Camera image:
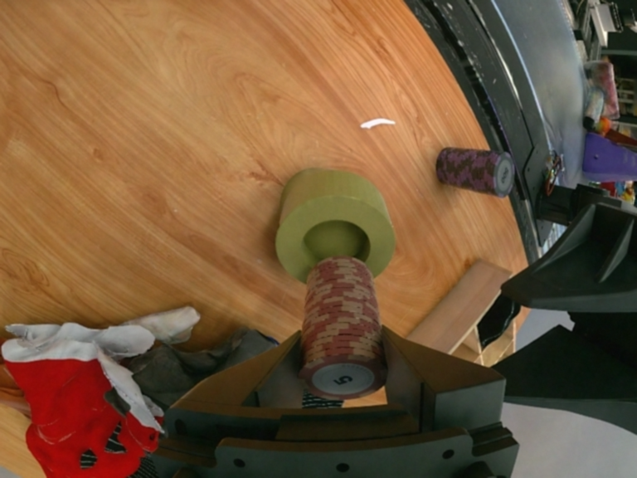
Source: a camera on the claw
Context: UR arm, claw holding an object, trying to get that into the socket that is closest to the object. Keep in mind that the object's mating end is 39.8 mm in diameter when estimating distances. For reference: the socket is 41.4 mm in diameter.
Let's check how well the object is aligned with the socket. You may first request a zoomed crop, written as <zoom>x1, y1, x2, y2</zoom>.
<zoom>210, 200, 450, 440</zoom>
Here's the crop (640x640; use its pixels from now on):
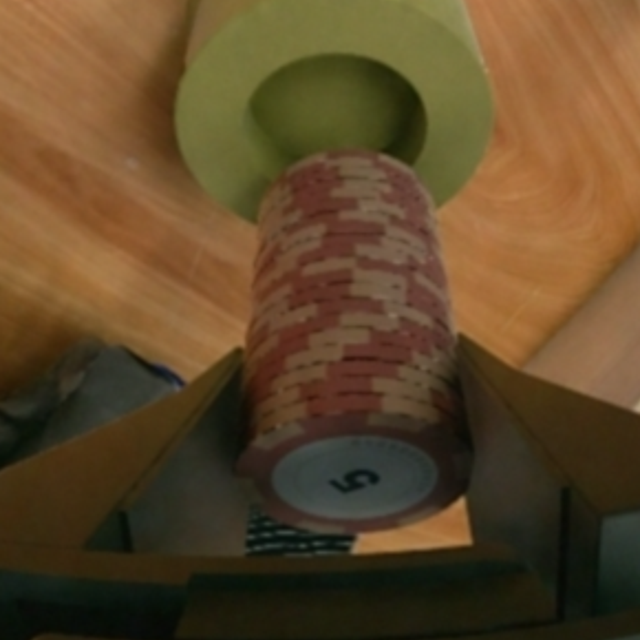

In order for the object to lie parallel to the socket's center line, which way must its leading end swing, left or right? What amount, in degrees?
0 degrees

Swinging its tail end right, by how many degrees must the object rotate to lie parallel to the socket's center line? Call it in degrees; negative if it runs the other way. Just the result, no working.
0

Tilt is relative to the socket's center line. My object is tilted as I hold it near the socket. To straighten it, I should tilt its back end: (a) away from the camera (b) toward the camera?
a

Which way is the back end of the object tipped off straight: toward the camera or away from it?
The back end is tipped toward the camera.

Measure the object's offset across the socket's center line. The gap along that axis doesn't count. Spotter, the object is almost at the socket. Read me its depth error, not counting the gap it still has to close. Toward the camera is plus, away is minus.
-16.8 mm

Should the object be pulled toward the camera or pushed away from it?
pulled

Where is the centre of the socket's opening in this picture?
[335, 132]

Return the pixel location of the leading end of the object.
[347, 221]

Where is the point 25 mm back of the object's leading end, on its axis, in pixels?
[350, 301]

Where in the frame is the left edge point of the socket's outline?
[241, 135]

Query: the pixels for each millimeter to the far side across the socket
3.6

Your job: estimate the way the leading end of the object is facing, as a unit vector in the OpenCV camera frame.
[0.04, -0.52, 0.86]

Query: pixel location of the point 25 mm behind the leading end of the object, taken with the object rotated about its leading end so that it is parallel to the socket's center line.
[350, 310]

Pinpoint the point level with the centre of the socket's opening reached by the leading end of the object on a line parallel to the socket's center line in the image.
[346, 187]

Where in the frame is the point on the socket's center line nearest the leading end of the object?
[336, 165]
